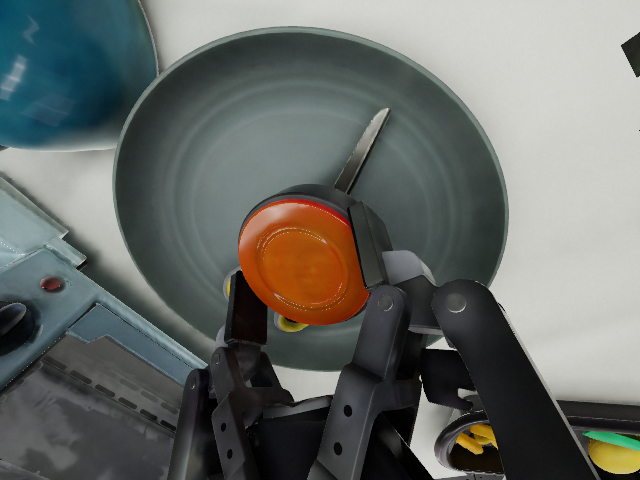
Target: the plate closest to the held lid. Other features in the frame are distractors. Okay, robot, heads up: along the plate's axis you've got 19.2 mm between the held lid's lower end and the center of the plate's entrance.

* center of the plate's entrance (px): (299, 263)
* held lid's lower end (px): (315, 249)
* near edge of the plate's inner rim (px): (352, 39)
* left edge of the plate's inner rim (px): (118, 219)
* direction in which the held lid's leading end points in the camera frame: [0.30, -0.40, 0.87]
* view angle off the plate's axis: 39°
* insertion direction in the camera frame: [0.10, -0.53, 0.84]
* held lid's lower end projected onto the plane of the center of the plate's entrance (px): (319, 232)
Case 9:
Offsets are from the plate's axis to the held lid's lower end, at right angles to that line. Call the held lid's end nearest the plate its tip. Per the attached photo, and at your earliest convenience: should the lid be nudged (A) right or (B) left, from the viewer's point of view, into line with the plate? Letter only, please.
B
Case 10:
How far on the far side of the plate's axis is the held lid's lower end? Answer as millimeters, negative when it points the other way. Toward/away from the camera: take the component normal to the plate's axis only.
-27.8
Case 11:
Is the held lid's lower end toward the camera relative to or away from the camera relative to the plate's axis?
toward
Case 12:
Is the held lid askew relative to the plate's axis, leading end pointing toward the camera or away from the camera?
away
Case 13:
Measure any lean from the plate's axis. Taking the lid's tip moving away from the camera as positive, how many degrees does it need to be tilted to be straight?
-4°
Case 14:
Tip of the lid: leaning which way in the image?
Right
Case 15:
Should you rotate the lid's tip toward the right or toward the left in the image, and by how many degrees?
Toward the left, 13°
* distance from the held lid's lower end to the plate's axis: 28.8 mm
